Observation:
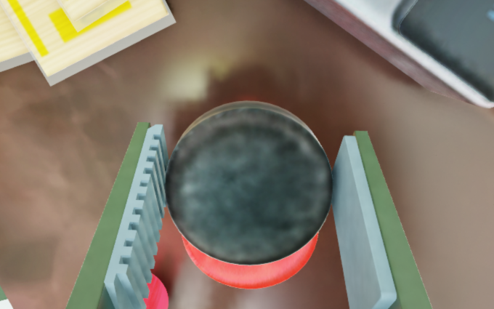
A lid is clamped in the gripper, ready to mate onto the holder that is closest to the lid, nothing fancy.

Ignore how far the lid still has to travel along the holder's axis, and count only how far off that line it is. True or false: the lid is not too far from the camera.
True

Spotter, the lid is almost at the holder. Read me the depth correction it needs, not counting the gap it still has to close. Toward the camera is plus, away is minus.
-23.2 mm

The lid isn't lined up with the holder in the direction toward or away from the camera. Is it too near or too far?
Too near
